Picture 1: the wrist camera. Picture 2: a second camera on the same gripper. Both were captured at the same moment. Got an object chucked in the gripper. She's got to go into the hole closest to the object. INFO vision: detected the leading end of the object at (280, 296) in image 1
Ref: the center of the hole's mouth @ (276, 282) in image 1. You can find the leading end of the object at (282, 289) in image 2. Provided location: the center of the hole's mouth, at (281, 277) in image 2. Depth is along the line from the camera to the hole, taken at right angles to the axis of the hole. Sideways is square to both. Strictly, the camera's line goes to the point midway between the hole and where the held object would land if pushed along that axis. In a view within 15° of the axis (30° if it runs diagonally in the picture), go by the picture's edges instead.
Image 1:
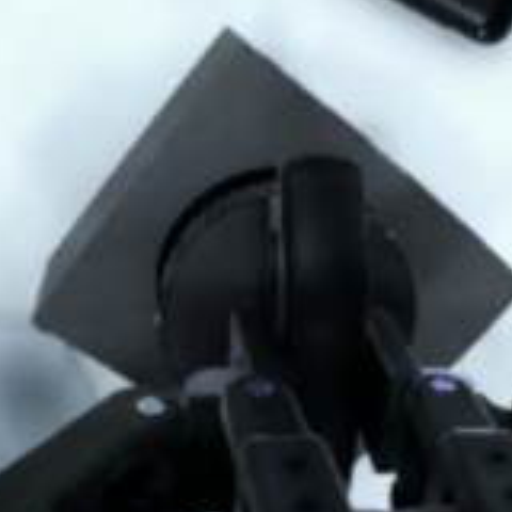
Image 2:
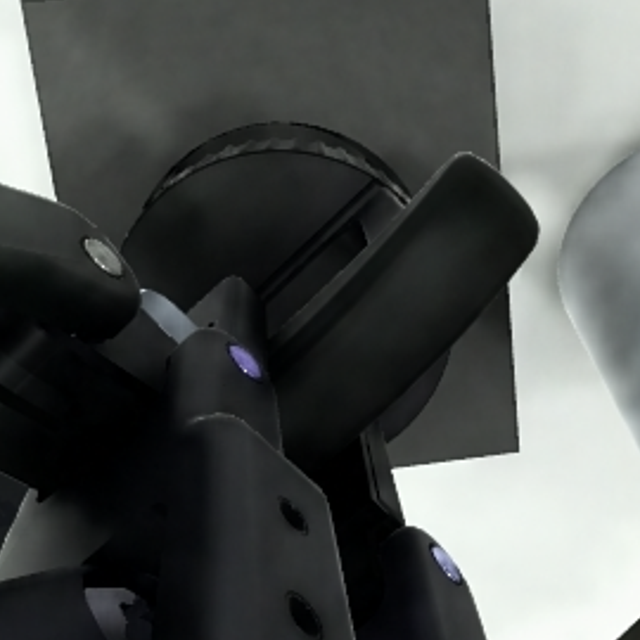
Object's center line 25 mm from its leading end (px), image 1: (293, 327)
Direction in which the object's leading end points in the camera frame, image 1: [-0.01, -0.31, 0.95]
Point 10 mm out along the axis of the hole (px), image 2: (283, 285)
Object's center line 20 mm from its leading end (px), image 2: (279, 320)
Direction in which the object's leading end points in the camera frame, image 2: [0.05, -0.30, 0.95]
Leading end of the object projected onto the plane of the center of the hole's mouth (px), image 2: (280, 280)
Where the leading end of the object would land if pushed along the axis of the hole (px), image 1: (274, 281)
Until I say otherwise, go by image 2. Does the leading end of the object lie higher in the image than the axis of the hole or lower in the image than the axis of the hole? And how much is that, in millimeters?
0.8 mm lower
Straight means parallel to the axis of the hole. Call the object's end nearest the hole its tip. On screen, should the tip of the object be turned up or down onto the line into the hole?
down
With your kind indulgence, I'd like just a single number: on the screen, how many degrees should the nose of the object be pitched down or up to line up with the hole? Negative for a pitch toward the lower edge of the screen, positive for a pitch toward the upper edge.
-6.7°
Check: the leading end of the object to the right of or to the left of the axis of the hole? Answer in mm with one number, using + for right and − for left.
-0.1
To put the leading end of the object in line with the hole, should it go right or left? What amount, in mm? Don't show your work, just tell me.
0.1 mm right
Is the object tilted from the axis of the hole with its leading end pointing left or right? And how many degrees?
4.5° right
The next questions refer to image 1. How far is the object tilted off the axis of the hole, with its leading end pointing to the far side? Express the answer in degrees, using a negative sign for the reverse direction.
8.0
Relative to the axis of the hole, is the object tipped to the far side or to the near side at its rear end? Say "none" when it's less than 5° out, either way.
Near side
